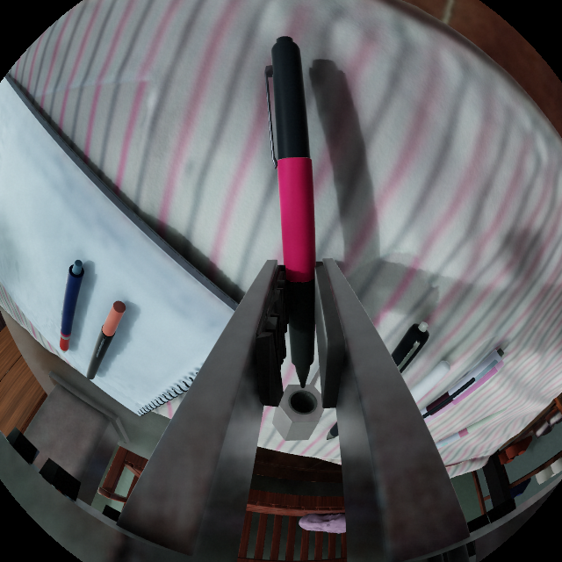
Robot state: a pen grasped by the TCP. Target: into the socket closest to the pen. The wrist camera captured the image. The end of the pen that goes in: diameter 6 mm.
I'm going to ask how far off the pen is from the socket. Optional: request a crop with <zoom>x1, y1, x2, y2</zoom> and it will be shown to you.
<zoom>240, 330, 360, 450</zoom>
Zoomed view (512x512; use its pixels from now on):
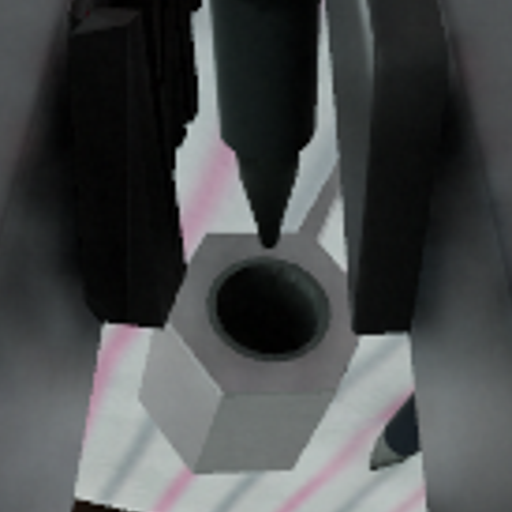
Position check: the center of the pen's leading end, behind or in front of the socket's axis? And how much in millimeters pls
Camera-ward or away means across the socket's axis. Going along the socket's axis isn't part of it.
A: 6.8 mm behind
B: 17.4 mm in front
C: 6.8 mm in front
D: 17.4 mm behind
A
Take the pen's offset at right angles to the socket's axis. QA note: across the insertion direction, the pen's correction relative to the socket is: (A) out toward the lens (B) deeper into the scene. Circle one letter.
A
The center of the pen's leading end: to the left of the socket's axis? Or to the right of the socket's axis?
Left
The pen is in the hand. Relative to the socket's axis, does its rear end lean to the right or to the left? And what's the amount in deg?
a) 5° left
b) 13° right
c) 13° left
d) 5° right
c
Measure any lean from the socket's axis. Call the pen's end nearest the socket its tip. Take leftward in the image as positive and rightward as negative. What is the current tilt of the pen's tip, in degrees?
-13°
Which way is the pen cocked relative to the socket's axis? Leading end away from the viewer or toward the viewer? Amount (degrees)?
5° toward
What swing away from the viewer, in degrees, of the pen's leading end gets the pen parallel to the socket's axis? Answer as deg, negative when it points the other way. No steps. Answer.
5
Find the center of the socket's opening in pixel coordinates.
(269, 308)
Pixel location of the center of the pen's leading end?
(269, 241)
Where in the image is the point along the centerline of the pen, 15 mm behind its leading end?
(267, 137)
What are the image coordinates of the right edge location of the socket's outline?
(320, 323)
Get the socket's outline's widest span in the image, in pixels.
108
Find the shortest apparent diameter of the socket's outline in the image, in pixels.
88
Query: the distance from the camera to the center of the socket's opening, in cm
10.8 cm
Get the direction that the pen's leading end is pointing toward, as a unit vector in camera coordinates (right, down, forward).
[0.06, 0.93, 0.36]
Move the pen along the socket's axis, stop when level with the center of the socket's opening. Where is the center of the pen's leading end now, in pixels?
(265, 252)
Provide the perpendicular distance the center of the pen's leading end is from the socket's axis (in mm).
7.2
